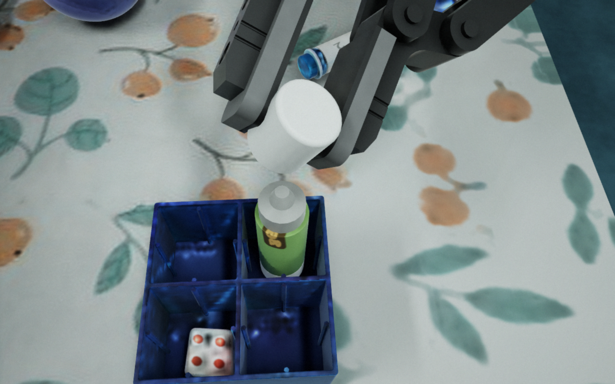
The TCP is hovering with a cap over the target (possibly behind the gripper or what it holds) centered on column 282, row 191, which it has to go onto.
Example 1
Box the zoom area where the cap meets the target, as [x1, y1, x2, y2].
[190, 80, 360, 250]
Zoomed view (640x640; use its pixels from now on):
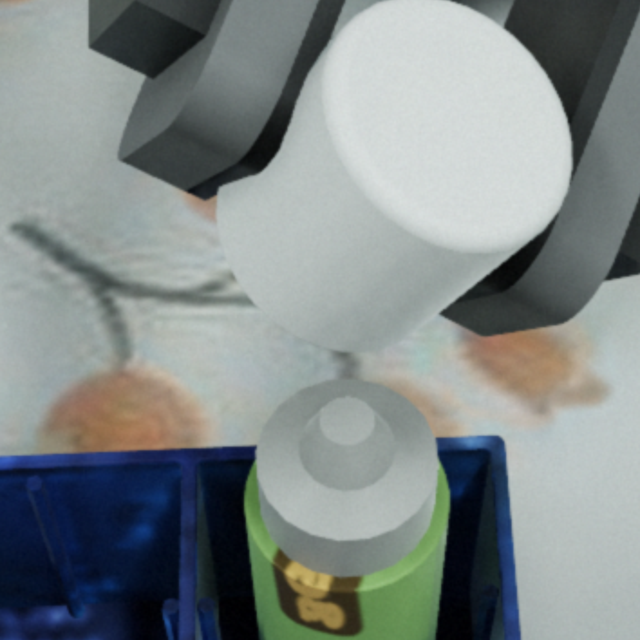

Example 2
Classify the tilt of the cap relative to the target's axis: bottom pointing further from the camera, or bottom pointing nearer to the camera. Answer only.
Further

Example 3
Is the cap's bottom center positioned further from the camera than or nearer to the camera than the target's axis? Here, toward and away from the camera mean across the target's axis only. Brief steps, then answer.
Bottom at x=332, y=236, target at x=347, y=420
Gap along the axis ≈ 21.4 mm
Pushed straight on, it lands at x=333, y=386
Its miss has a component of 34.0 px further from the camera
Scale that way ≈ 10.86 px/mm
Offset = 34.0 / 10.86 = 3.1 mm
Answer: Further

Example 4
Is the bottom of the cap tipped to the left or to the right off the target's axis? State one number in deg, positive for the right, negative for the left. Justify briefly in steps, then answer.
Bottom at x=332, y=236
10 mm back along its center line: x=397, y=173
If it were straight, that would be at x=331, y=150
The difference has a component of 66.4 px to the right
At about 15.18 px/mm, that's 66.4 / 15.18 = 4.4 mm
Its back end leans asin(4.4 / 10) = 26° that way, so its bottom points to the left
Answer: -26

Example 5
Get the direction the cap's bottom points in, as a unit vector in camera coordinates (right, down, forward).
[-0.48, 0.33, 0.81]

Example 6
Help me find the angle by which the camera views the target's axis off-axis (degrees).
29°

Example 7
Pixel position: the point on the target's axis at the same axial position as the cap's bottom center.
x=347, y=273
